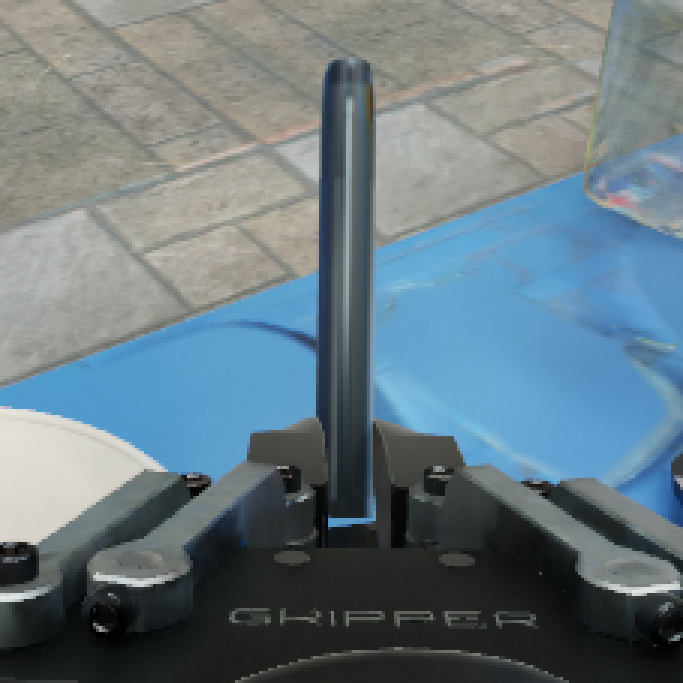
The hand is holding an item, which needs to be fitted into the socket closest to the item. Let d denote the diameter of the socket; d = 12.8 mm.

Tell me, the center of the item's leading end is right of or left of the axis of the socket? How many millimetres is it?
Left, 6.8 mm
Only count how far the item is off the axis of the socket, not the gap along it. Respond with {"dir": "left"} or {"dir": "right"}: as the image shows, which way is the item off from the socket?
{"dir": "left"}
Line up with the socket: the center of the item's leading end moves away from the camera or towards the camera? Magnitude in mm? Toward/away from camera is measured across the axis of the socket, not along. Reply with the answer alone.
Towards, 5.6 mm
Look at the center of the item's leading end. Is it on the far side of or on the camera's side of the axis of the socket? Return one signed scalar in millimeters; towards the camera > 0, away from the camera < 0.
-5.6
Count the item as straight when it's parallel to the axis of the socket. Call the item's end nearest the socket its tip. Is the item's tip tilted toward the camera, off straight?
Yes.
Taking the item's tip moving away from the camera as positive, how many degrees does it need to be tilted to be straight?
18°
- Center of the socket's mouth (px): (382, 540)
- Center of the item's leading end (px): (343, 516)
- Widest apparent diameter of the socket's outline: 68 px
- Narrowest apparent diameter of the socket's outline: 26 px
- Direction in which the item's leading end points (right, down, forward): [-0.02, 0.99, -0.10]
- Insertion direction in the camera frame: [0.12, 0.97, 0.20]
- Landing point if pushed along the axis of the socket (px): (345, 533)
